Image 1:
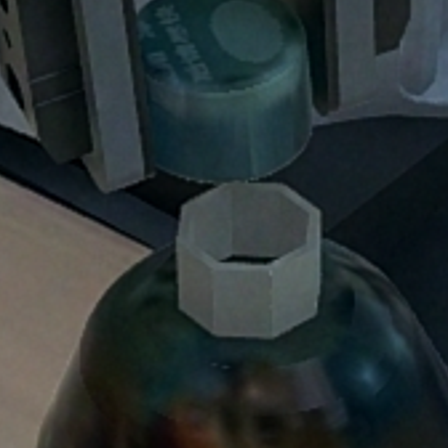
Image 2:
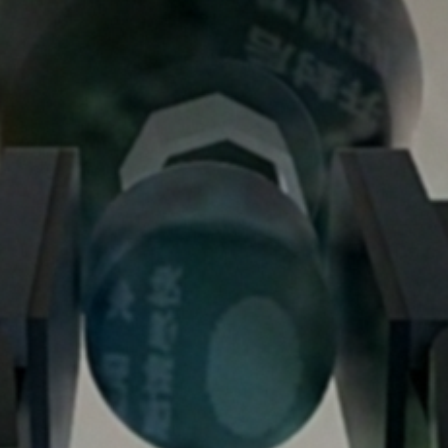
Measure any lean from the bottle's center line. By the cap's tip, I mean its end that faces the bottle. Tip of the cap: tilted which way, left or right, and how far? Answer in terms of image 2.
3° to the right
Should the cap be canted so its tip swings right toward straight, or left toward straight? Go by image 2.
Left
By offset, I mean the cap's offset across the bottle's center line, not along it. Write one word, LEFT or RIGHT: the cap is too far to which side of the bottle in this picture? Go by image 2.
LEFT
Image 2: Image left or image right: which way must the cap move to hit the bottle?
Image right
